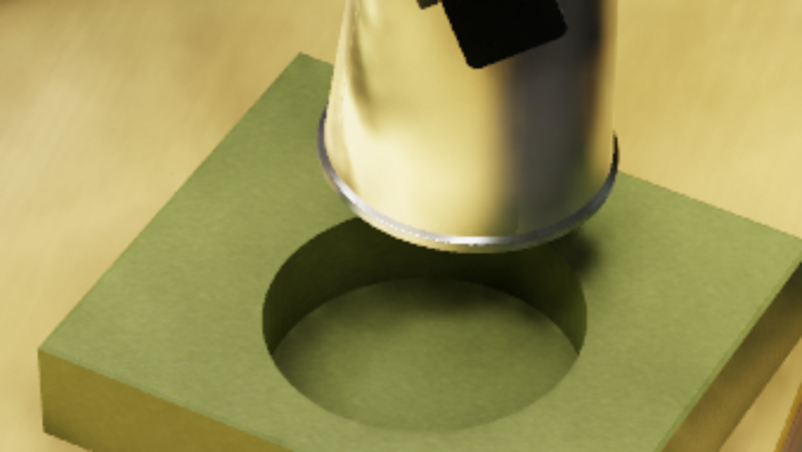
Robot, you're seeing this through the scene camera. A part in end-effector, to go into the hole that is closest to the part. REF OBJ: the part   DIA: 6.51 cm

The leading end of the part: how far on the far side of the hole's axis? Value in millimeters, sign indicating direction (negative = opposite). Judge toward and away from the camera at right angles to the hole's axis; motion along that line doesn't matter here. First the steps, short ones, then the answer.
Bottom at [467, 150], hole at [424, 316]
Gap along the axis ≈ 31.3 mm
Pushed straight in, it lands at [467, 256]
Its miss has a component of 59.9 px away from the camera
Scale that way ≈ 3.18 px/mm
Offset = 59.9 / 3.18 = 18.8 mm
Answer: 18.8
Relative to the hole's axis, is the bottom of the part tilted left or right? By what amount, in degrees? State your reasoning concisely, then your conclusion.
Bottom at [467, 150]
20 mm back along its center line: [475, 80]
If it were straight, that would be at [468, 80]
The difference has a component of 7.1 px right
At about 4.71 px/mm, that's 7.1 / 4.71 = 1.5 mm
Its back end leans asin(1.5 / 20) = 4° that way, so its bottom points left
Answer: 4° left
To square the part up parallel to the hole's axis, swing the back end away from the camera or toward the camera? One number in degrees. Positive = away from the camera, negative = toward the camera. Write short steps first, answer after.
If it were straight, the part would be seen about 48° from end-on
It's seen about 49° from end-on
Its back end leans 49 - 48 = 1° away from the camera, so its bottom points toward the camera
Answer: -1
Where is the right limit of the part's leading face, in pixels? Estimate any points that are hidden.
[618, 158]
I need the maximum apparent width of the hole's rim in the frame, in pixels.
325
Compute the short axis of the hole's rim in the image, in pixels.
225
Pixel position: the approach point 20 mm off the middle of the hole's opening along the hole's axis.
[424, 249]
